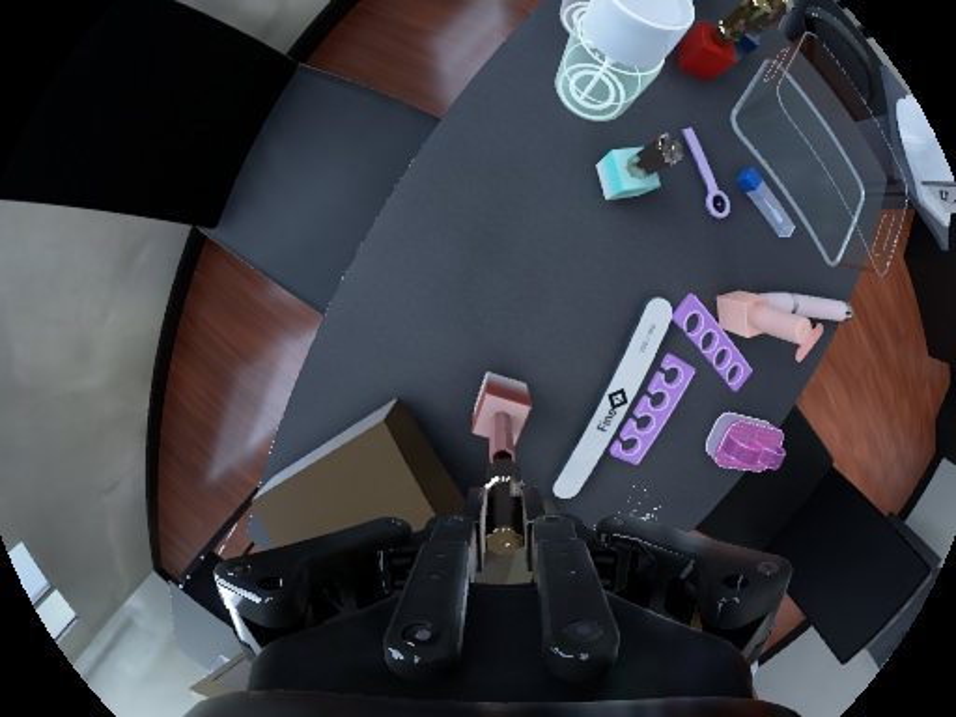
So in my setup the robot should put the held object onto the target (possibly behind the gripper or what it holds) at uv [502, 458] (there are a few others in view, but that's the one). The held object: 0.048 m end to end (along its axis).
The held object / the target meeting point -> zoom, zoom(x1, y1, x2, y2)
zoom(420, 410, 610, 600)
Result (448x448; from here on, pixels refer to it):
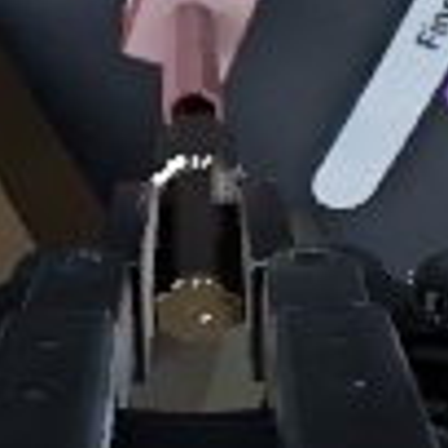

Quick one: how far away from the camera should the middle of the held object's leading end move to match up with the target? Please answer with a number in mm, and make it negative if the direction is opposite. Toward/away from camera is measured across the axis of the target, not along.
-2.8

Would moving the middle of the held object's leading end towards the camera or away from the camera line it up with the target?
towards

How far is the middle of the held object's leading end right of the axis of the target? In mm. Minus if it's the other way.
0.5

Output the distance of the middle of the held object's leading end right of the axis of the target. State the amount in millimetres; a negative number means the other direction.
0.5

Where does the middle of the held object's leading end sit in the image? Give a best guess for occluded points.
x=196, y=145

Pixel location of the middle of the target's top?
x=193, y=113

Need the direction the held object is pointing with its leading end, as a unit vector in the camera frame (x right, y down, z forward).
[0.05, -0.29, 0.96]

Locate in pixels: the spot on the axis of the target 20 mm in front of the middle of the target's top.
x=194, y=168

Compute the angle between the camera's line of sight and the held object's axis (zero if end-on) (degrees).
35°

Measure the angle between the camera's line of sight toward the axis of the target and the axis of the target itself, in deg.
32°

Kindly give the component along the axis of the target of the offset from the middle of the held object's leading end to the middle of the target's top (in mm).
7.9 mm

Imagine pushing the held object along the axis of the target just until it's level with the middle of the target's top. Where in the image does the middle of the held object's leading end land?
x=195, y=124

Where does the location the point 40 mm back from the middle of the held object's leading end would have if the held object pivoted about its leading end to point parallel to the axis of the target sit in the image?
x=199, y=277

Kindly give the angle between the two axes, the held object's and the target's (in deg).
1°
